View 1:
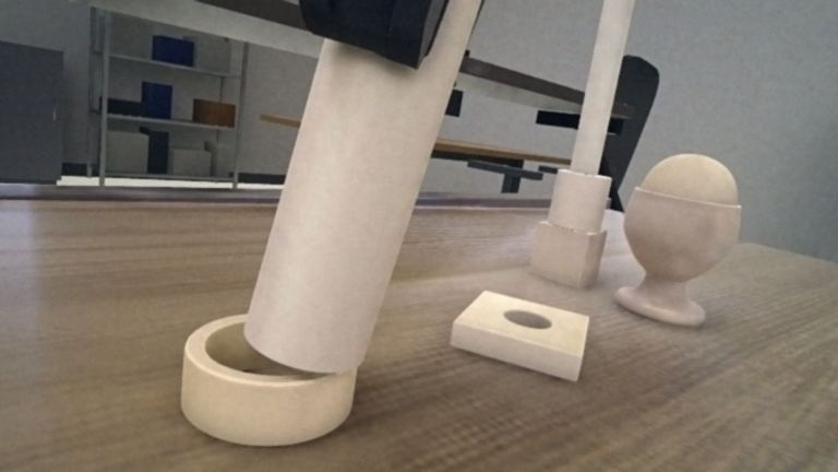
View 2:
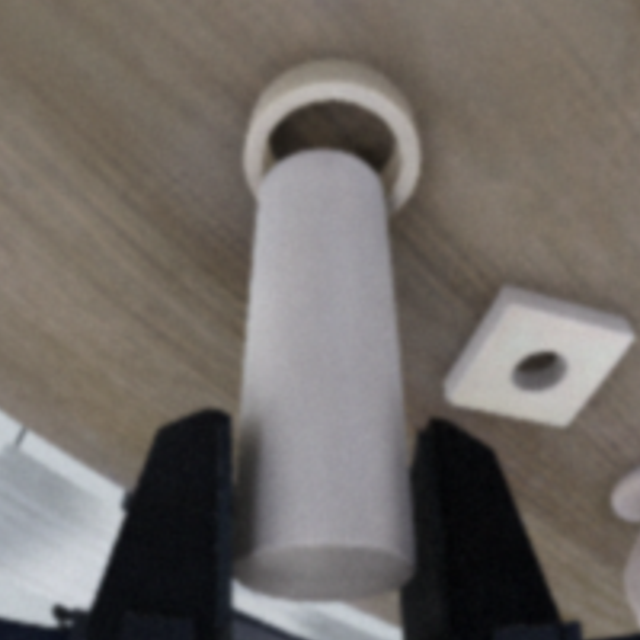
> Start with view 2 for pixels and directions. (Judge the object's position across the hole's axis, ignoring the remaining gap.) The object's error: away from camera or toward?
Away from the camera.
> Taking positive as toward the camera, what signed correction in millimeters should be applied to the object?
+8 mm
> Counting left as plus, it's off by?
3 mm
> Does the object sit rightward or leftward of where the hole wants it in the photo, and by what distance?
Leftward, 3 mm
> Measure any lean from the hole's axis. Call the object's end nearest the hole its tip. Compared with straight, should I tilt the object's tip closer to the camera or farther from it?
Farther from the camera.
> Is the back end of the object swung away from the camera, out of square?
Yes
